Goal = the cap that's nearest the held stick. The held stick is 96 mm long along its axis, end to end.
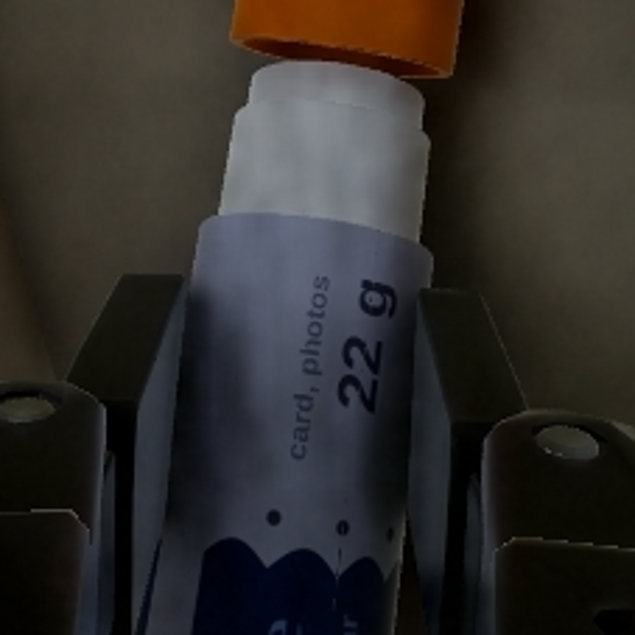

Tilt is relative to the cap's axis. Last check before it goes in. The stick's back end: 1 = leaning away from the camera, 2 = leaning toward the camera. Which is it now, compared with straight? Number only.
2
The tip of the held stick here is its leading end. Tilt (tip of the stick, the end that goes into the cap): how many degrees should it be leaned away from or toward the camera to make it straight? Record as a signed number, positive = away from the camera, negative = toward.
-15°
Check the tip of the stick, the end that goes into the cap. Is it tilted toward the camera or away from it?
Away from it
